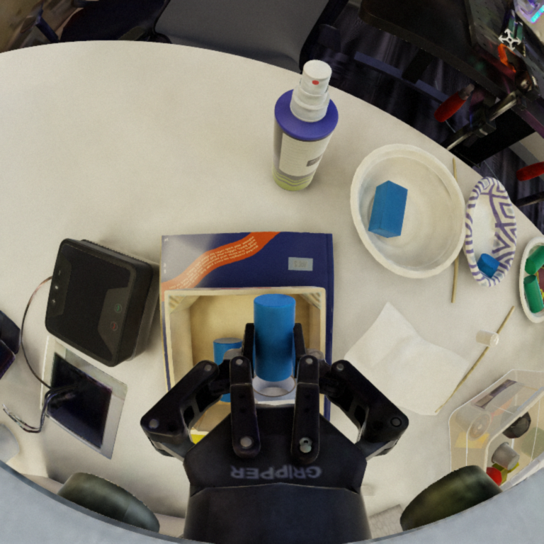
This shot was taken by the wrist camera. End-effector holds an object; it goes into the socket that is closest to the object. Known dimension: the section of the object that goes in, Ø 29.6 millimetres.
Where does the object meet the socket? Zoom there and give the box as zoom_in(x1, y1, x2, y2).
zoom_in(190, 260, 350, 420)
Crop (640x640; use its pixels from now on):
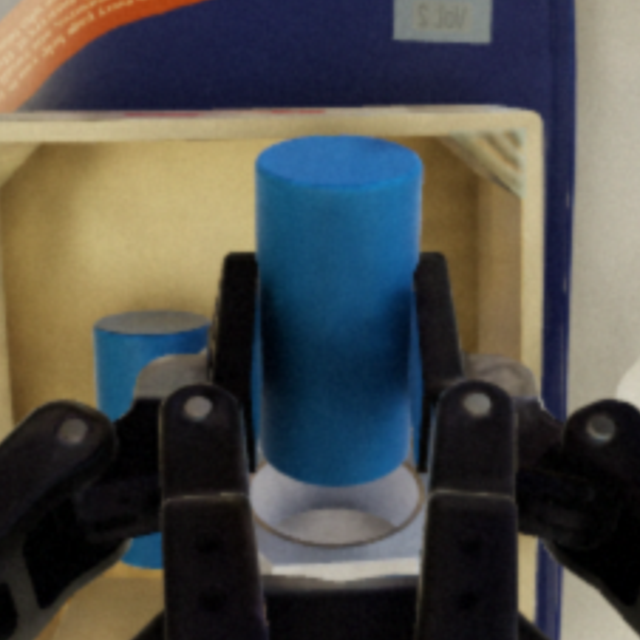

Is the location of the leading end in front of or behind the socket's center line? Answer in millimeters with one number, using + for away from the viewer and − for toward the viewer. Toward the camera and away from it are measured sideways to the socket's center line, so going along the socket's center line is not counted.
-4

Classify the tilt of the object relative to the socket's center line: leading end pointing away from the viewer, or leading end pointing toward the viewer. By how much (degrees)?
0°

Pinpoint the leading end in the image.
(334, 446)

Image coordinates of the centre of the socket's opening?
(333, 491)

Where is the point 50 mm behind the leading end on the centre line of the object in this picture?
(337, 211)

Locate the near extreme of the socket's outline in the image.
(333, 543)

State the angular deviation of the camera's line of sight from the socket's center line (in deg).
53°

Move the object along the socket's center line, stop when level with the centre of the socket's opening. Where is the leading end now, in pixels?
(334, 501)
